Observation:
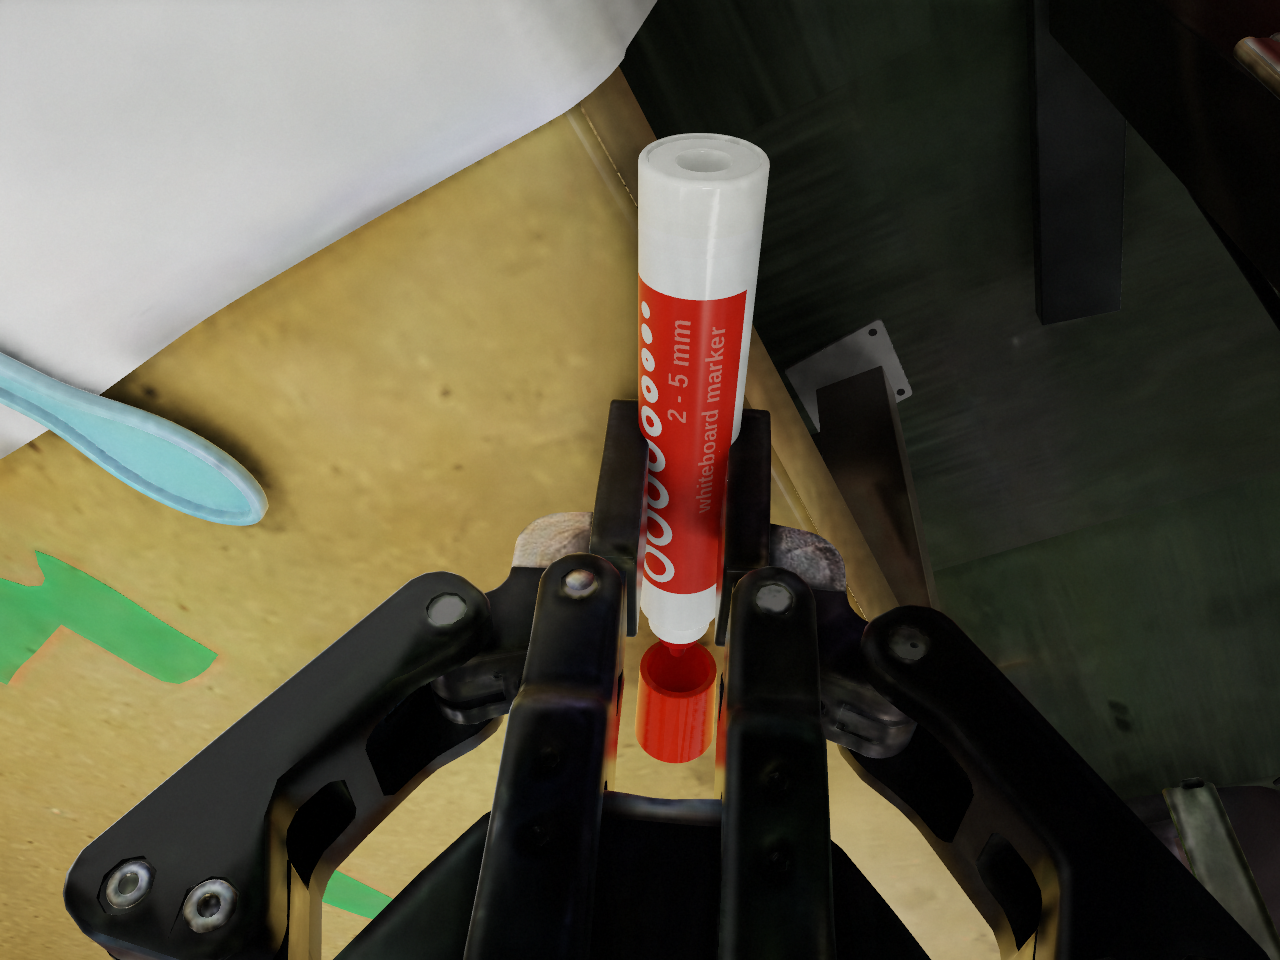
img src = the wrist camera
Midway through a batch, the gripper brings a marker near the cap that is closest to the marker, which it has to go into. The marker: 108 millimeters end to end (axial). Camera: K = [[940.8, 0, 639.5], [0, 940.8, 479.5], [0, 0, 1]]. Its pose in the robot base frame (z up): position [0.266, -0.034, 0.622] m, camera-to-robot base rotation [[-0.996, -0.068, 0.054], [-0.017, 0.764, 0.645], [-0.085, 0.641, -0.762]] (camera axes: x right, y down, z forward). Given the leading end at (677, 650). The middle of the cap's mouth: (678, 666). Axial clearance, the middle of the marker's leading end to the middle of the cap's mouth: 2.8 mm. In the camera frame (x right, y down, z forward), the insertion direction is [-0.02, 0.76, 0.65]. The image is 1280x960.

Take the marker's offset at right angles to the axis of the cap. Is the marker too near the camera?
No

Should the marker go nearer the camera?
Yes

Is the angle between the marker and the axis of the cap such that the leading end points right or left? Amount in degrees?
0°

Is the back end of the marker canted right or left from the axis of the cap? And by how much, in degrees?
0°

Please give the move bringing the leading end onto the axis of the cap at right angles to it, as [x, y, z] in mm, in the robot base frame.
[-0.5, 0.0, 2.0]

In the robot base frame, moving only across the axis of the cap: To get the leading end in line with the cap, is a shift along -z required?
No

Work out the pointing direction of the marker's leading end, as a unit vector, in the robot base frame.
[-0.01, 1.00, -0.01]

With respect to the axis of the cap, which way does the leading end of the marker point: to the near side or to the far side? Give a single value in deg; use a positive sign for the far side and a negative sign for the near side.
+1
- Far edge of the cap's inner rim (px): (680, 642)
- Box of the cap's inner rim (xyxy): [646, 642, 709, 692]
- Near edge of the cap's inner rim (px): (676, 692)
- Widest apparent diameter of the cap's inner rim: 63 px
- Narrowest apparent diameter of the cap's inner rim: 50 px
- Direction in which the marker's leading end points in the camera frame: [-0.01, 0.76, 0.66]
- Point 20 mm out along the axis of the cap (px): (682, 603)
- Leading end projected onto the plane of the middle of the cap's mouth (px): (676, 659)
